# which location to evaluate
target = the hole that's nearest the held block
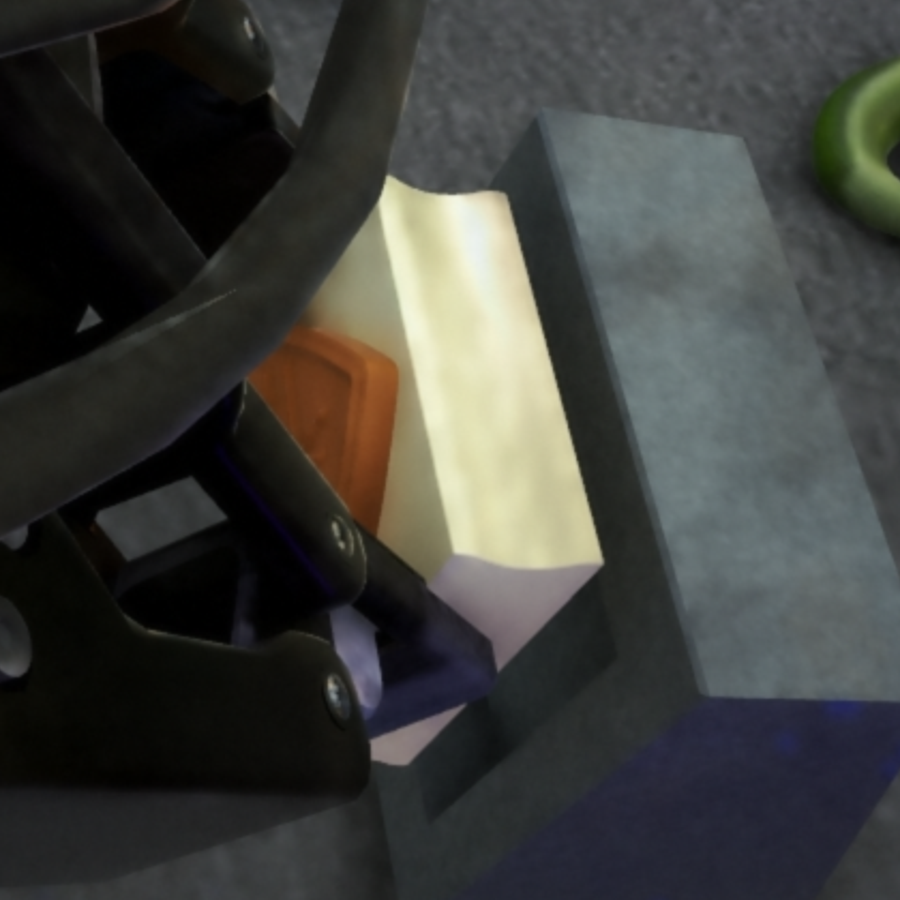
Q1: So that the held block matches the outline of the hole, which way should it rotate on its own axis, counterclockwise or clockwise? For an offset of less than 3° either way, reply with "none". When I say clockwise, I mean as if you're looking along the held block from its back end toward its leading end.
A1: none
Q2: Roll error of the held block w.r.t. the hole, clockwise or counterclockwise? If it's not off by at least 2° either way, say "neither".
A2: neither
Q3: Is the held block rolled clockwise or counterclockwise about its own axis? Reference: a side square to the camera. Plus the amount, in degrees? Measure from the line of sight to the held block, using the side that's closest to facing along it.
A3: 34.8° counterclockwise
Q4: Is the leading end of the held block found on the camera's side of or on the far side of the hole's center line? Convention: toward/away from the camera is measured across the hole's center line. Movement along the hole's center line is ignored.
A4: camera's side
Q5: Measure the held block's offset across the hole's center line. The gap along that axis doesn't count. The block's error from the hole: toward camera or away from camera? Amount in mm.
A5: Toward camera, 13.7 mm.
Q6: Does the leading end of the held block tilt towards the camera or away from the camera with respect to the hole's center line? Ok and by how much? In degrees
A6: 0.2° towards
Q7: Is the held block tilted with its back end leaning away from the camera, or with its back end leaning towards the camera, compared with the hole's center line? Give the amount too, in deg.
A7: 0.2° away
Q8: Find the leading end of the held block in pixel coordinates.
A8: (456, 487)
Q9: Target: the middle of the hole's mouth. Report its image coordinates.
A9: (473, 565)
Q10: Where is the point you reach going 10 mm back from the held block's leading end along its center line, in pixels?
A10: (381, 481)
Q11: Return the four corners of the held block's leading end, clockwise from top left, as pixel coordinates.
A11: (507, 191), (606, 564), (407, 766), (345, 431)
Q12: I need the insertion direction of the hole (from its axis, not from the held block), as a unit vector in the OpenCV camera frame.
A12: [0.94, 0.06, 0.34]
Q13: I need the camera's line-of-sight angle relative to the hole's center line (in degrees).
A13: 62.1
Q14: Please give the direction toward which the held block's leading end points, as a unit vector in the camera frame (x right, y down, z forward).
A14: [0.94, 0.08, 0.34]
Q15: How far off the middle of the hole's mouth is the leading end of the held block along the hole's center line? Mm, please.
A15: 10.2 mm
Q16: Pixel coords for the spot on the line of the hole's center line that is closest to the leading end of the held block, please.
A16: (402, 561)
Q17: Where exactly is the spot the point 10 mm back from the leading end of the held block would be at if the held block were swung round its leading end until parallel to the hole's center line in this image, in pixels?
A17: (381, 482)
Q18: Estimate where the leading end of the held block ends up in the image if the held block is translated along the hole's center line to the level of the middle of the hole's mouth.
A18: (529, 492)
